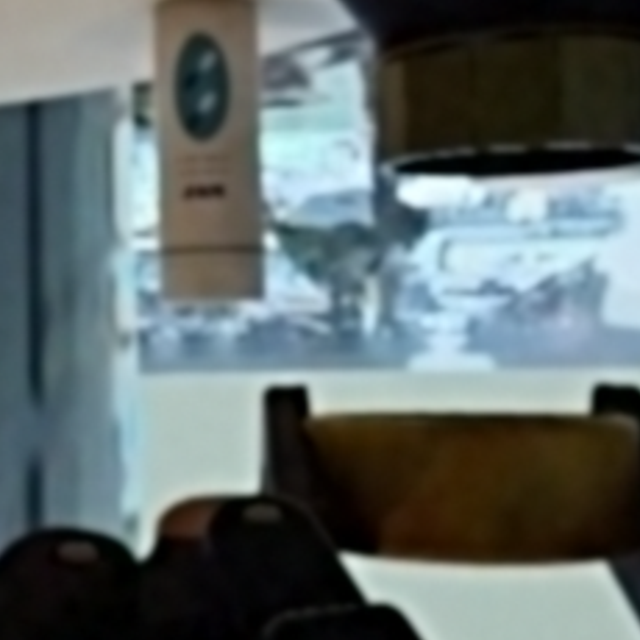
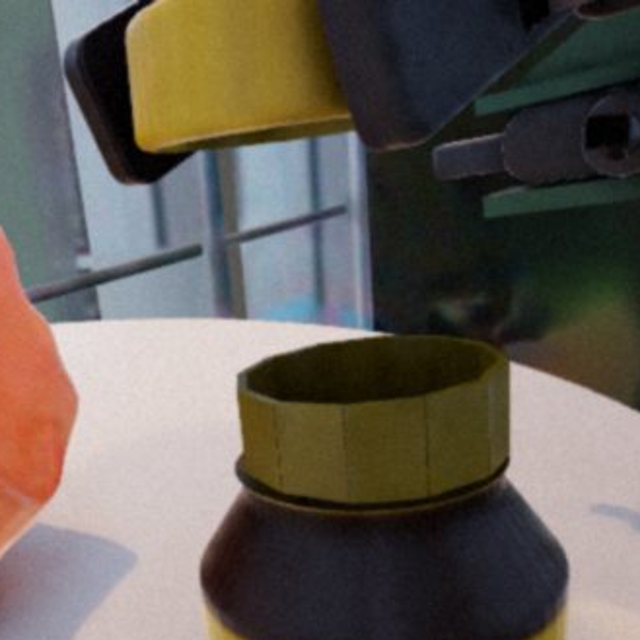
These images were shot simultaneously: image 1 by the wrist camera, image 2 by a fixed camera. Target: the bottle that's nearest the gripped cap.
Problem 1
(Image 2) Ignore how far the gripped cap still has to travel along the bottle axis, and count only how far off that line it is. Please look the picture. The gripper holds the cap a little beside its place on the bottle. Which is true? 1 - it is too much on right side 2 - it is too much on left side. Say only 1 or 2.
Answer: 2

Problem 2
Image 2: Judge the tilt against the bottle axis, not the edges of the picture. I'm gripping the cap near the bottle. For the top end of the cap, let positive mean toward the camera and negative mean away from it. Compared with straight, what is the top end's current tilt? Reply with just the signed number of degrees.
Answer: -4

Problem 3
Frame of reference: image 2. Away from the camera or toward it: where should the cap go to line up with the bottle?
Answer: Toward it

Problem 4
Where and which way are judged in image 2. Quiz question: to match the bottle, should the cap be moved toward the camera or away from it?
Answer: Toward it

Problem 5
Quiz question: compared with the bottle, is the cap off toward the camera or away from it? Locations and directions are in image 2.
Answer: Away from it
